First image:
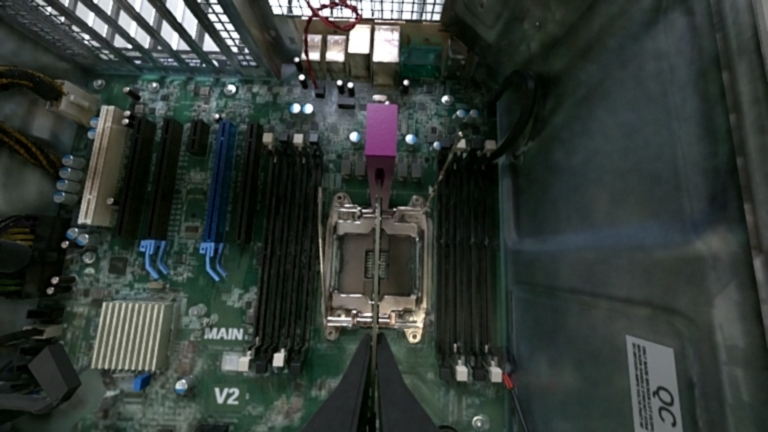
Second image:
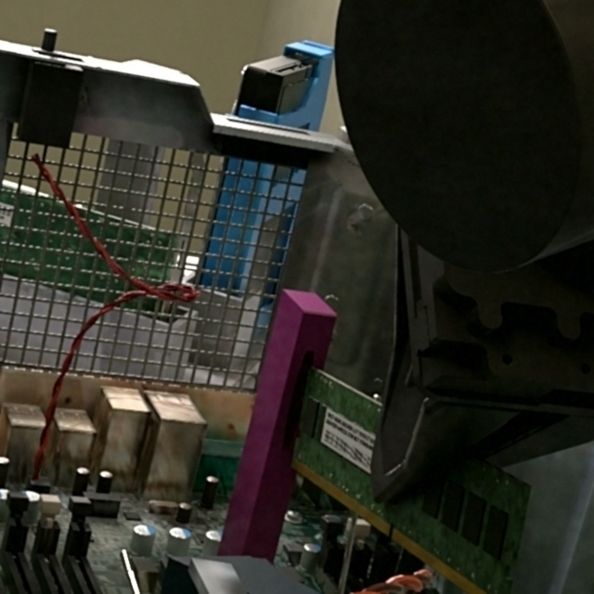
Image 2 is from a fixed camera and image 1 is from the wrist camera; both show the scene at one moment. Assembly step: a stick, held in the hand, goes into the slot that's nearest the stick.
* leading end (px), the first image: x=379, y=193
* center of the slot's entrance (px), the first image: x=379, y=179
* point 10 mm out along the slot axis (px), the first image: x=379, y=200
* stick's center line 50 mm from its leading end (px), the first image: x=375, y=307
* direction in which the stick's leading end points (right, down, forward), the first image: [0.02, -0.95, 0.32]
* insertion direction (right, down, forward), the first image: [0.04, -0.99, 0.16]
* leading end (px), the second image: x=302, y=416
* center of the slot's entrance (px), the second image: x=297, y=400
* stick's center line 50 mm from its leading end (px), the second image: x=368, y=458
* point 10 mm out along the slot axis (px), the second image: x=308, y=413
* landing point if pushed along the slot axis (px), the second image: x=295, y=409
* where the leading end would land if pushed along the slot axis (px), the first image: x=379, y=181

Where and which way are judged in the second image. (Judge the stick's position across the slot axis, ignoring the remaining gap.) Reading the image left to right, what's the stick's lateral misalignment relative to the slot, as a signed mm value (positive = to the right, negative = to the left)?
-0.7 mm

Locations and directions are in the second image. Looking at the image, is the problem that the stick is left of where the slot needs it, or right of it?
It's left of it.

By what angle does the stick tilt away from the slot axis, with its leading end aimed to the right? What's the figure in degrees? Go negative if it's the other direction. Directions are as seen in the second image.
-3

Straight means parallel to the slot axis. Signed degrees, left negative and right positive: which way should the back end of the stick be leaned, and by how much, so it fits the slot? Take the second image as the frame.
-3°

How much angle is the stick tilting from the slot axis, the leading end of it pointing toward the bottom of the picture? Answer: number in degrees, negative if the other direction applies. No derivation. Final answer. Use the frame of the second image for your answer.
9

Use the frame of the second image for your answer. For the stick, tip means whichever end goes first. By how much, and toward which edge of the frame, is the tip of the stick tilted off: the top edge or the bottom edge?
9° toward the bottom edge

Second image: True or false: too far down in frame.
True

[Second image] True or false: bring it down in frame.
False

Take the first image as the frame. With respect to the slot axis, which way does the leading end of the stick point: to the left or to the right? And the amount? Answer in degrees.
0°

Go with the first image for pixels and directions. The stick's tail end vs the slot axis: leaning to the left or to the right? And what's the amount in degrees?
0°
